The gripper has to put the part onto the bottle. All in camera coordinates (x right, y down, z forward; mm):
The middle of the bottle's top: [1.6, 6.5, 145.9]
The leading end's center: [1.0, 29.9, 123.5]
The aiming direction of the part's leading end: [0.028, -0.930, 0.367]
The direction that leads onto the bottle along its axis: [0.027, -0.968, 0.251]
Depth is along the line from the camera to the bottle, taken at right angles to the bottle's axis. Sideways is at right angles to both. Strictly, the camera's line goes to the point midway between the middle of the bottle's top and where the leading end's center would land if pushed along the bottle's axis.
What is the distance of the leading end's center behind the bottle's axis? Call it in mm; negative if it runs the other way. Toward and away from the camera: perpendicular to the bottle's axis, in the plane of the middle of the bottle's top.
-16

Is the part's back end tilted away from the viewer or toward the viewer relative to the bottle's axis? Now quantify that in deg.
Toward, 7°

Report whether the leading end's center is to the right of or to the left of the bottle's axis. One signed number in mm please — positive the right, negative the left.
0
